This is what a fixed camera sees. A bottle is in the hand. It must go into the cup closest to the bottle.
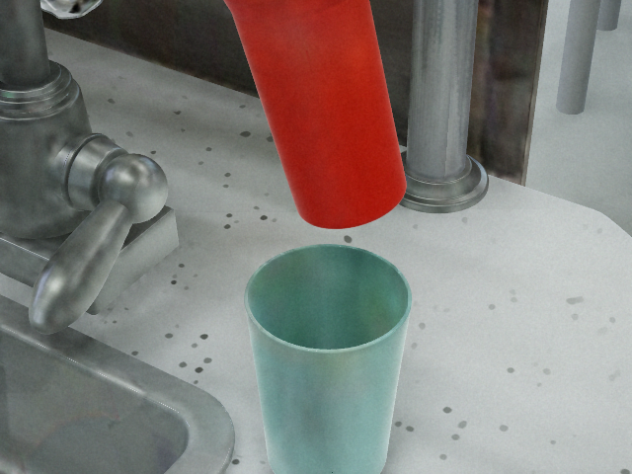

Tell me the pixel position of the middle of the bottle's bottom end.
(352, 199)

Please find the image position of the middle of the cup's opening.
(328, 294)

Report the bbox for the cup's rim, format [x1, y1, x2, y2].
[249, 246, 407, 348]

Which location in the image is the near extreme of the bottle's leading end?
(351, 230)

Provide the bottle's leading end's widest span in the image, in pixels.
112 px

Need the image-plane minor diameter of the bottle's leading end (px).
58 px

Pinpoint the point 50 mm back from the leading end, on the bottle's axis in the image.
(309, 36)

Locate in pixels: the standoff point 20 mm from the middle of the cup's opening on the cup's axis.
(328, 239)

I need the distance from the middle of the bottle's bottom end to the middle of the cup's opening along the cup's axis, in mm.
29.0 mm

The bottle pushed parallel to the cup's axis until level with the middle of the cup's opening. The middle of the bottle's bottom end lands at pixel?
(350, 280)

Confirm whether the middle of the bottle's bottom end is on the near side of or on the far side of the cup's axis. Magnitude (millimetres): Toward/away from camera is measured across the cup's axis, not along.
Far side, 6.6 mm

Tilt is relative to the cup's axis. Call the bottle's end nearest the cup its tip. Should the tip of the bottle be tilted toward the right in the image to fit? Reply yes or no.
no

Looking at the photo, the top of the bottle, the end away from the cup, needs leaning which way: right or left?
right

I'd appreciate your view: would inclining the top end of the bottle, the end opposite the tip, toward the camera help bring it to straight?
Yes

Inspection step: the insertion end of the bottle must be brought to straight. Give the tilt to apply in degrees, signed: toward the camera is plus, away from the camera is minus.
-3°

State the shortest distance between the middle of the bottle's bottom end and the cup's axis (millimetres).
9.3 mm
